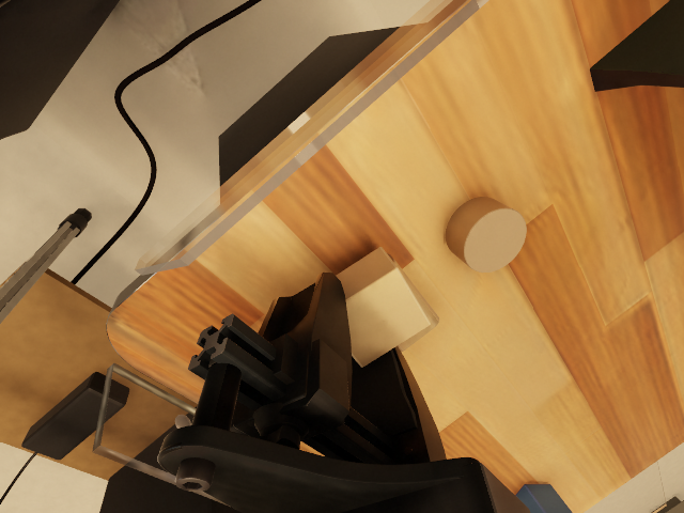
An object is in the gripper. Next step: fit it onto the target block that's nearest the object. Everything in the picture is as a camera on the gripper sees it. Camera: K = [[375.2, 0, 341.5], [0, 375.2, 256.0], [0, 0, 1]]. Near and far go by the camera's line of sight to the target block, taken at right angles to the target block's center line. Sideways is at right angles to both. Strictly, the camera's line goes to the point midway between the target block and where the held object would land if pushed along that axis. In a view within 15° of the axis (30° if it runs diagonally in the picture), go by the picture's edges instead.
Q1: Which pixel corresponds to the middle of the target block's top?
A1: (398, 313)

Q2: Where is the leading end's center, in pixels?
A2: (363, 294)

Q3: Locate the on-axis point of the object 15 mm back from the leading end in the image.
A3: (376, 318)

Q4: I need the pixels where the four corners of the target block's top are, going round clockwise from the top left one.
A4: (349, 300), (393, 265), (440, 325), (401, 354)

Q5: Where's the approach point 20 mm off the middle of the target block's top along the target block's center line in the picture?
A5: (420, 345)

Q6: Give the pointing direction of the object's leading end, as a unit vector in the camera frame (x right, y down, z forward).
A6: [-0.25, -0.45, 0.86]

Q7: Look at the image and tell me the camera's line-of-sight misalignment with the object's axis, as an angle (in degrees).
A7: 38 degrees

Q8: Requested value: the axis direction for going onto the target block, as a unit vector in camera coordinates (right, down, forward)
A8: [-0.27, -0.44, 0.86]

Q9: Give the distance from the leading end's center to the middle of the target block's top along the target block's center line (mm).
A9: 2 mm

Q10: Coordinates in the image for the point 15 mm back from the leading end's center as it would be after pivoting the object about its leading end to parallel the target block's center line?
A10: (377, 317)

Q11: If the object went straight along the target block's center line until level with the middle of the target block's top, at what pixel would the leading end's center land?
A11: (361, 291)

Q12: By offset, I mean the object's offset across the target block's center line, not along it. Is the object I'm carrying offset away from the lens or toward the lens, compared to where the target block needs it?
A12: It's offset toward the lens.

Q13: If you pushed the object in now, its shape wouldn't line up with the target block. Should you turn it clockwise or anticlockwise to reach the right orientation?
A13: Turn it anticlockwise.

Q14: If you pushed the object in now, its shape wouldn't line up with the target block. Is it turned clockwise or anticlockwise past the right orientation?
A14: It's turned clockwise past it.

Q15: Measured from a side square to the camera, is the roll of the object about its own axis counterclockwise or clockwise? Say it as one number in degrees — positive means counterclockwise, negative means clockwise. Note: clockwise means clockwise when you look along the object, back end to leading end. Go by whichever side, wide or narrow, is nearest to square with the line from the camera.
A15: 5

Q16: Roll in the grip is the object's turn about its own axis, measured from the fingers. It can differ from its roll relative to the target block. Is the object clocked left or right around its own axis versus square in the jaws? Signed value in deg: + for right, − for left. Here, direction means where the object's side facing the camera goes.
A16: 6
